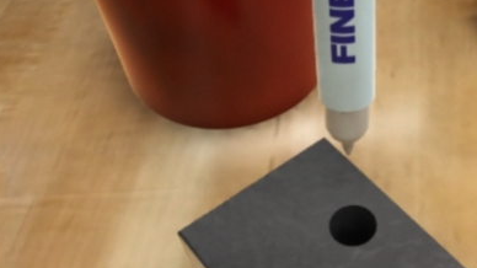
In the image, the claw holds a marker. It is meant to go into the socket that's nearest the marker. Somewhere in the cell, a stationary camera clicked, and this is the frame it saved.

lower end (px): x=348, y=154
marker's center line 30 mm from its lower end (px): x=344, y=22
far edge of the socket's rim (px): x=352, y=205
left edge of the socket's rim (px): x=328, y=226
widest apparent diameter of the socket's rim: 48 px
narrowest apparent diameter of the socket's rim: 41 px
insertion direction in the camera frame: [-0.02, 0.66, 0.75]
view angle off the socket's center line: 31.7°
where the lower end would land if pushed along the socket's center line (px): x=351, y=226
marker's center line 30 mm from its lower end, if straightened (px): x=343, y=41
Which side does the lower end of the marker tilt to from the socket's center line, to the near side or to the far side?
near side
